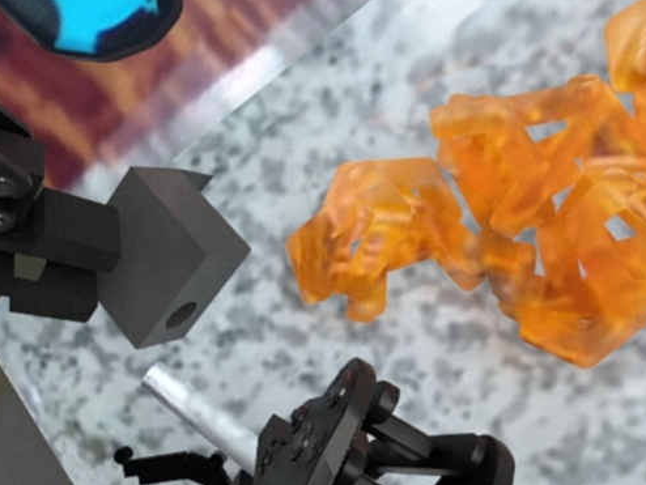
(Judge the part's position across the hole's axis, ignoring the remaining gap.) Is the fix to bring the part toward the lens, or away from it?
Away from the lens, 6.3 mm.

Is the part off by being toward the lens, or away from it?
Toward the lens, 6.3 mm.

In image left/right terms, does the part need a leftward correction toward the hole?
No

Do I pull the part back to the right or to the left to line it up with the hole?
right

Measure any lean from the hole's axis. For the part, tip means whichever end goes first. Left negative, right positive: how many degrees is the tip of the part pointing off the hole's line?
-13°
